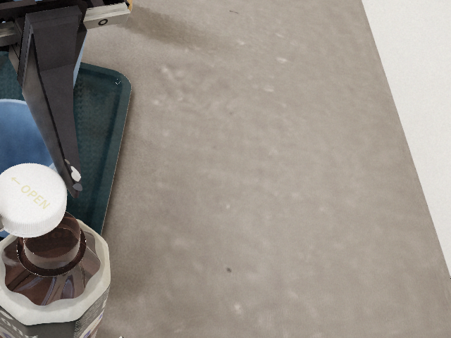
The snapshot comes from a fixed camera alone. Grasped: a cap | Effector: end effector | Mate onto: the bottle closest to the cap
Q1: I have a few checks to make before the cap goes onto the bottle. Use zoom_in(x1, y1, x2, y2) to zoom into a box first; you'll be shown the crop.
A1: zoom_in(0, 140, 140, 280)
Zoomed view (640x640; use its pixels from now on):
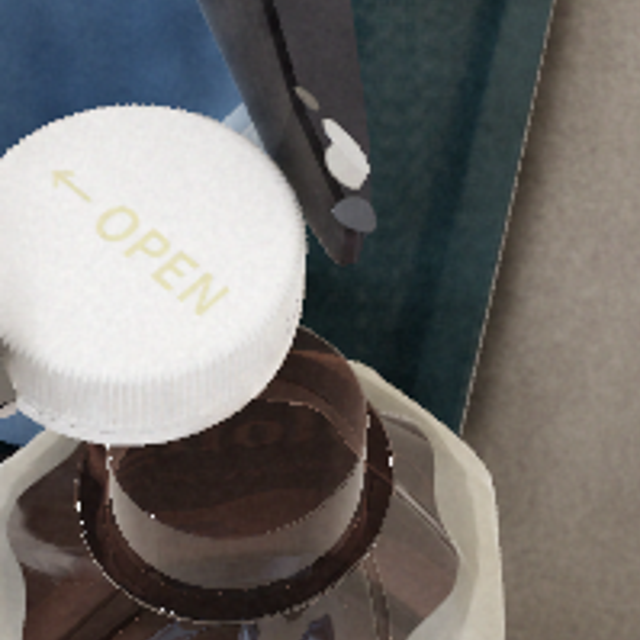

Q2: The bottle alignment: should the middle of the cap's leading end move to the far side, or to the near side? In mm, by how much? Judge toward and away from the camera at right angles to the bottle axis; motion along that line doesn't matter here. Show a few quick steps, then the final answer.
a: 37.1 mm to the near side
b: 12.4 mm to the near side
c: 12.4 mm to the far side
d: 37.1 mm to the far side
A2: Lower end at (139, 305), bottle at (238, 422)
Gap along the axis ≈ 2.9 mm
Pushed straight on, it lands at (140, 320)
Its miss has a component of 109.4 px to the far side
Scale that way ≈ 8.85 px/mm
Offset = 109.4 / 8.85 = 12.4 mm
Final answer: b

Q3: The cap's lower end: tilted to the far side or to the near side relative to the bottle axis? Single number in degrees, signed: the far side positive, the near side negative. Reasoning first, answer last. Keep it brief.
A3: If it were straight, the cap would be seen about 30° from end-on
It's seen about 26° from end-on
Its back end leans 30 - 26 = 4° to the near side, so its lower end points to the far side
Final answer: 4

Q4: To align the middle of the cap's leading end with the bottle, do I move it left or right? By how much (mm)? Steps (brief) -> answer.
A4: Lower end at (139, 305), bottle at (238, 422)
Gap along the axis ≈ 2.9 mm
Pushed straight on, it lands at (140, 320)
Its miss has a component of 94.3 px left
Scale that way ≈ 10.86 px/mm
Offset = 94.3 / 10.86 = 8.7 mm
Final answer: 8.7 mm right

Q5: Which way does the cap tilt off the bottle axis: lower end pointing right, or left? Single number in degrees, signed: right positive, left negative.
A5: -1

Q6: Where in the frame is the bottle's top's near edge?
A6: (245, 537)

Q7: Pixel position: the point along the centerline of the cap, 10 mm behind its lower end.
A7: (138, 260)

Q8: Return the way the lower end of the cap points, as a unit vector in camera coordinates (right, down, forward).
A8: [-0.34, 0.50, 0.79]

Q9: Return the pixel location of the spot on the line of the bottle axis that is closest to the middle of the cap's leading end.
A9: (238, 408)

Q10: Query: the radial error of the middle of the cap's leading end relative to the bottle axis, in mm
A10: 15.1
